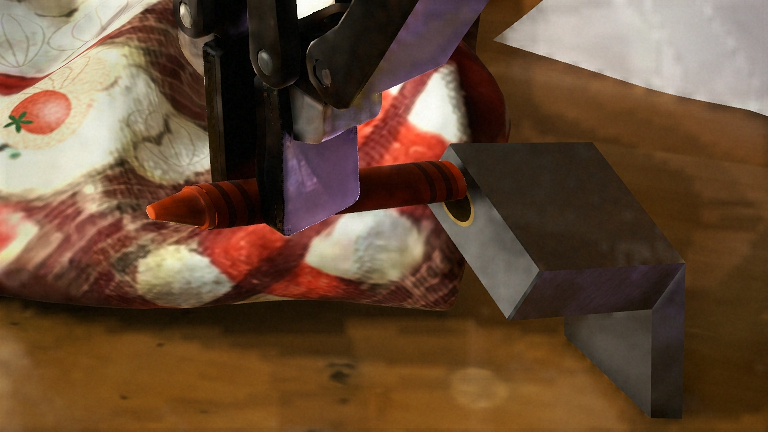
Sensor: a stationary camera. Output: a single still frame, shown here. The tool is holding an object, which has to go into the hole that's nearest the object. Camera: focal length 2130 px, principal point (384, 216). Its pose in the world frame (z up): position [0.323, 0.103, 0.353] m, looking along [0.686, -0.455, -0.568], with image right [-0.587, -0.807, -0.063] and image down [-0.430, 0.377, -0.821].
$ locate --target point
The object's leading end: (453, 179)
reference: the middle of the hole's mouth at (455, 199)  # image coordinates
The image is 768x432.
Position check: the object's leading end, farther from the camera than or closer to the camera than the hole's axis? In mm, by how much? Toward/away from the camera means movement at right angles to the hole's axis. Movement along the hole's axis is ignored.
Closer, 2.8 mm
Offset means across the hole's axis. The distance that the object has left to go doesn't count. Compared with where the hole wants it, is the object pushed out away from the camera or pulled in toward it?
Pulled in
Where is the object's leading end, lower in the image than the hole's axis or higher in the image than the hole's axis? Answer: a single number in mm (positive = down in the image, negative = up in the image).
-4.8
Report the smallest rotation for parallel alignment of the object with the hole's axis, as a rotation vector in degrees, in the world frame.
[1, 2, -5]
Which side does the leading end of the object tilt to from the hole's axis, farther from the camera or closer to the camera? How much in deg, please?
Farther, 4°
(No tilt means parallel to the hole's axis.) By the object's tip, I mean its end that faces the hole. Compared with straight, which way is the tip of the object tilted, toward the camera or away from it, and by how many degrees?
Away from the camera, 4°
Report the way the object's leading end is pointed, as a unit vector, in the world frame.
[0.09, -0.93, -0.36]
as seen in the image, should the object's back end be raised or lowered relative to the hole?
it should be raised.
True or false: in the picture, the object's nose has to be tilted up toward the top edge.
False
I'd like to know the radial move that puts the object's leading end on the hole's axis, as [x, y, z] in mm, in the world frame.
[0.4, 2.1, -5.1]
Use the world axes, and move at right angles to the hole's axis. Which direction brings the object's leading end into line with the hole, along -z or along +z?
-z
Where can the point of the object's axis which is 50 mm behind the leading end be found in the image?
(293, 196)
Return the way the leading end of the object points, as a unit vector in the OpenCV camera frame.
[0.72, -0.09, 0.69]
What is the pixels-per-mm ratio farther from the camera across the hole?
2.8
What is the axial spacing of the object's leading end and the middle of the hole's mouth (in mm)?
2.9 mm
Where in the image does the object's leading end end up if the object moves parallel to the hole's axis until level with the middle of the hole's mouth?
(463, 179)
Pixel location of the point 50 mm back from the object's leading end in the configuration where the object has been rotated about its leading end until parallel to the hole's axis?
(283, 183)
